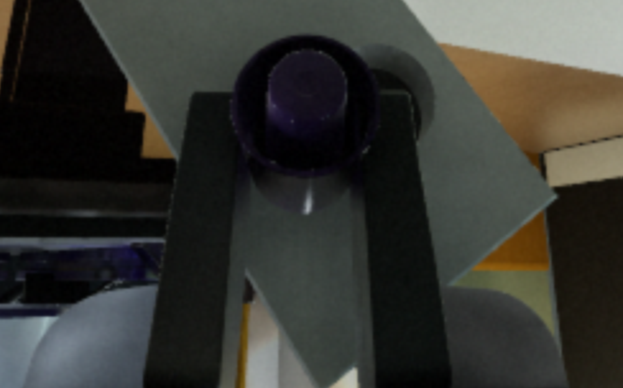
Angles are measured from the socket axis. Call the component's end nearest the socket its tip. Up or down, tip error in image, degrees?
Down 8°
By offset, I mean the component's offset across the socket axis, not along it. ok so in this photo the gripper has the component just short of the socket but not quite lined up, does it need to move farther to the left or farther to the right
farther to the right
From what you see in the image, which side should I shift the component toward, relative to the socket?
The right
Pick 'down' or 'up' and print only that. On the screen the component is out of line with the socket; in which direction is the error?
down
